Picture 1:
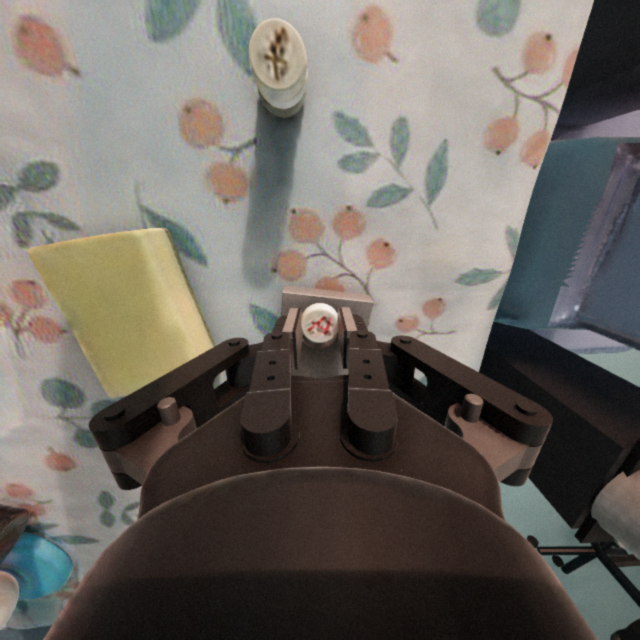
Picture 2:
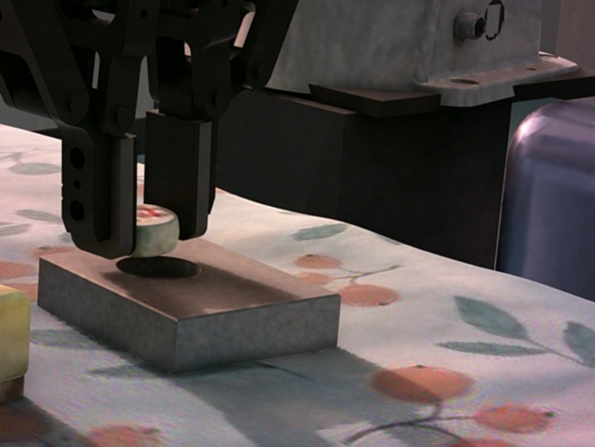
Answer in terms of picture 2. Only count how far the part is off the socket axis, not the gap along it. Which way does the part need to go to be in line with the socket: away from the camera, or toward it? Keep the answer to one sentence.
It needs to go toward the camera.
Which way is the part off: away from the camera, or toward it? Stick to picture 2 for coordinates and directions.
away
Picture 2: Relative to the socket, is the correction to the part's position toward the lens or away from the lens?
Toward the lens
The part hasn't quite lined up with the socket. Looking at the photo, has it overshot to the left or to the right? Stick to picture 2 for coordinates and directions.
It has overshot to the left.
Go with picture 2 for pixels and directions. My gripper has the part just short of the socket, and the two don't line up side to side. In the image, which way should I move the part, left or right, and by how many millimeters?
Right, 6.7 mm
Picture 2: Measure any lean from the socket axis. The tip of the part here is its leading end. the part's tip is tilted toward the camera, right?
no
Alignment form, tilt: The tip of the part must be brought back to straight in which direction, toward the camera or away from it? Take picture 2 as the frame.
The tip must be brought back 3.3° toward the camera.
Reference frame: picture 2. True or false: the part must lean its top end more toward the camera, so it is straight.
False
